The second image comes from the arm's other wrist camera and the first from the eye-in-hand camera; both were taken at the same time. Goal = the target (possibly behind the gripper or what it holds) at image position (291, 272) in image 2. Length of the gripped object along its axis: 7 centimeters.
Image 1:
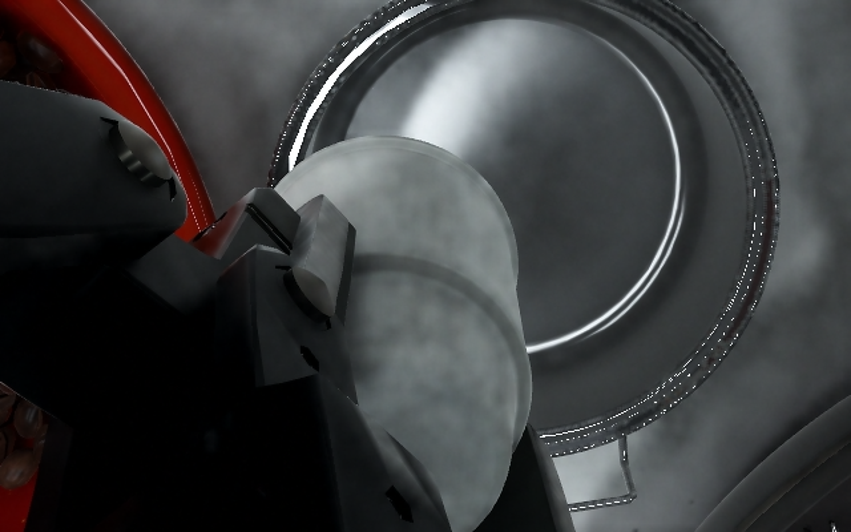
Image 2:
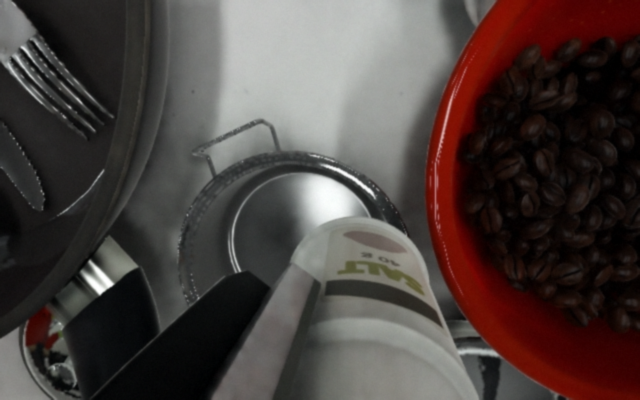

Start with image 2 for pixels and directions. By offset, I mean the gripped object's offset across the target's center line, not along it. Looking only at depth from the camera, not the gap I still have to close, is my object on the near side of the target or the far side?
It's on the near side.
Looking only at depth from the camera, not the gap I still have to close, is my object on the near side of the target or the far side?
It's on the near side.
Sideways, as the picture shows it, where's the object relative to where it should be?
Too far right
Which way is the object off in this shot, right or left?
It's off to the right.
